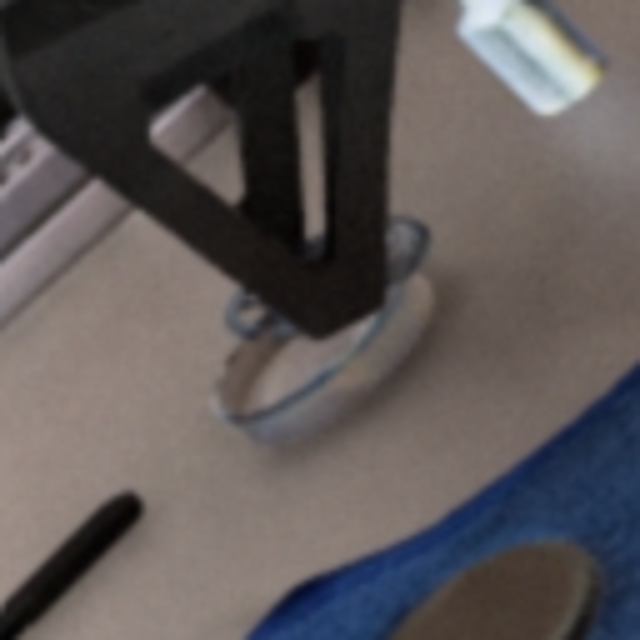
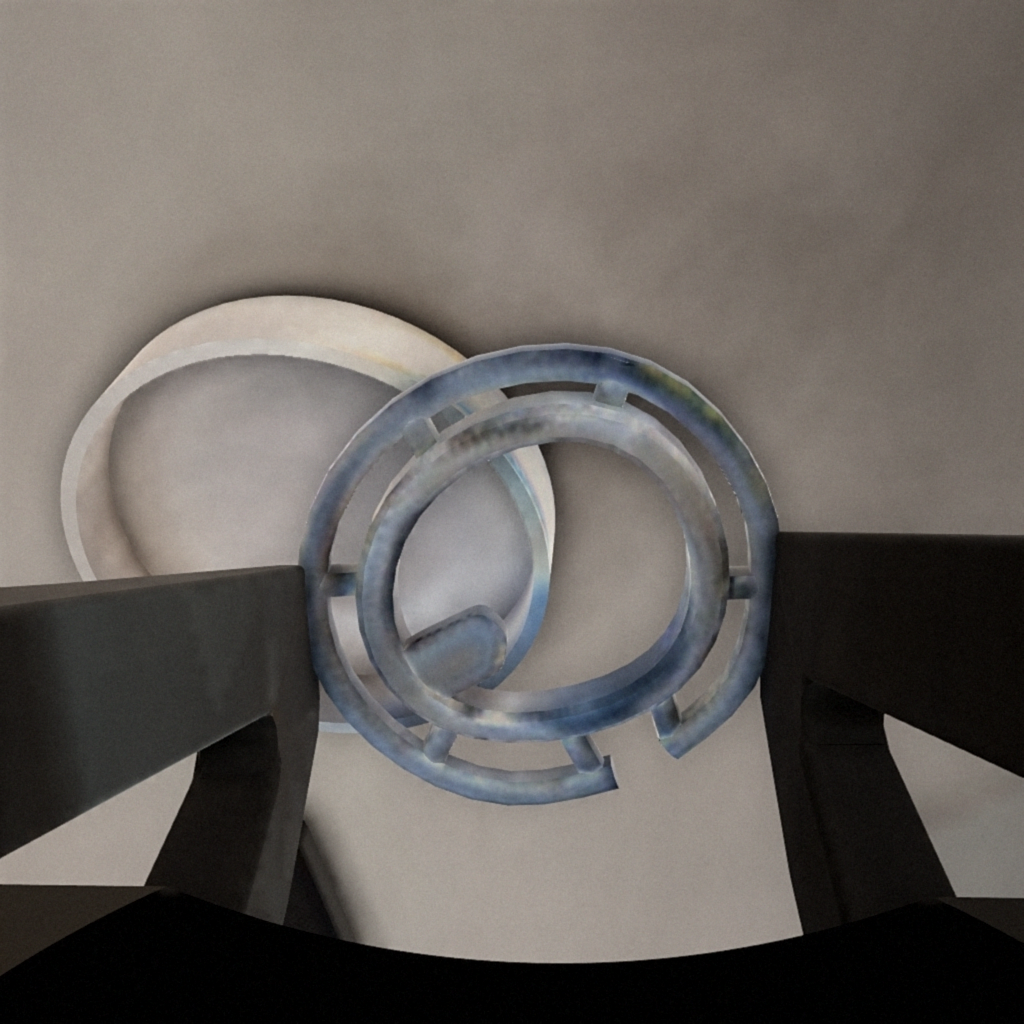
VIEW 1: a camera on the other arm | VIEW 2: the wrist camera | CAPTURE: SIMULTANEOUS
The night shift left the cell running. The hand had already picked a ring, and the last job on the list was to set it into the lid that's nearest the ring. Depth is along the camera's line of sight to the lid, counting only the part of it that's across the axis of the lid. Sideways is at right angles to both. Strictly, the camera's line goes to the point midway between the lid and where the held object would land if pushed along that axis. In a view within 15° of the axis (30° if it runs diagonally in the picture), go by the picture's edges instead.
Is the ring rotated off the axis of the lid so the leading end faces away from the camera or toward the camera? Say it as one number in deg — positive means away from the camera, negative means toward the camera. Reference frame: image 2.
15
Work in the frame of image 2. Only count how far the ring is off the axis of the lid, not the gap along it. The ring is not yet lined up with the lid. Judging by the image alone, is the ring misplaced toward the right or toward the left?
Toward the right
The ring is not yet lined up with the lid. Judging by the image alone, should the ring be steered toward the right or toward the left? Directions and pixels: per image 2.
Toward the left
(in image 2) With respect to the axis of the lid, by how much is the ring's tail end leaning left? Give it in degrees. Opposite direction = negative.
-1
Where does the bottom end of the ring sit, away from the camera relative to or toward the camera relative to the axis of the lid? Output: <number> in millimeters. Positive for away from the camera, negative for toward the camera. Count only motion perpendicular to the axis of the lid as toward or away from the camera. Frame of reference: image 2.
-16.4
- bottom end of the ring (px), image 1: (329, 285)
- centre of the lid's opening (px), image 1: (304, 333)
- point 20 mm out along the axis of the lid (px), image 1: (237, 267)
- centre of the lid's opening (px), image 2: (303, 559)
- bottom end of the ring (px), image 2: (546, 584)
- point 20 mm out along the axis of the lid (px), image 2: (239, 709)
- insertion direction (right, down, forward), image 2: [0.12, -0.59, 0.80]
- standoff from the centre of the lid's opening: 13.1 mm
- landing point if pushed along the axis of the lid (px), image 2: (561, 491)
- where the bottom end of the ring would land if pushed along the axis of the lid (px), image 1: (376, 331)
